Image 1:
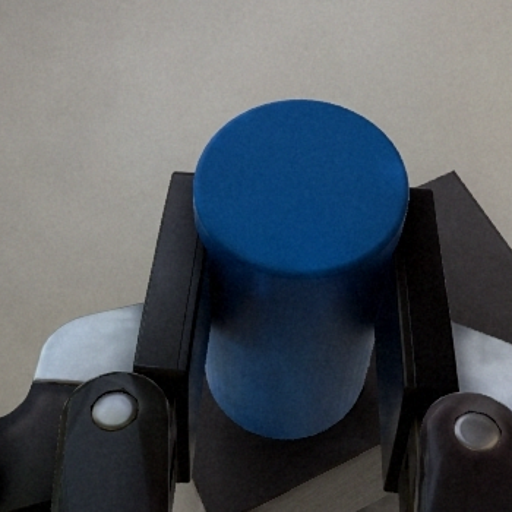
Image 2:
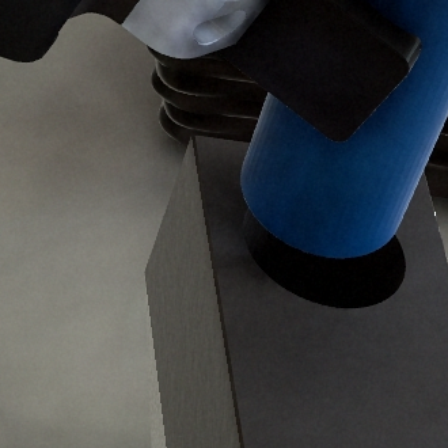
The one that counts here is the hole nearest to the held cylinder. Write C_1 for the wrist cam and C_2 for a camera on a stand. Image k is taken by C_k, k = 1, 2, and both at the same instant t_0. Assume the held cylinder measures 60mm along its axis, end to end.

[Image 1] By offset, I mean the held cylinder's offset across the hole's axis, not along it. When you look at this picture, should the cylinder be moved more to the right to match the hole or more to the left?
right
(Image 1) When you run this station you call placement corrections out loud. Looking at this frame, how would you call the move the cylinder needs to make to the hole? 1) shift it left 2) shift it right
2
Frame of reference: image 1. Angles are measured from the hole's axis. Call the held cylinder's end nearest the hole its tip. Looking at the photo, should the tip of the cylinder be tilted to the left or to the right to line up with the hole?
To the right.
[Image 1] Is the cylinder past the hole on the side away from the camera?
No
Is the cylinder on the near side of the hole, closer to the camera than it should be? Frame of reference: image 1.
Yes
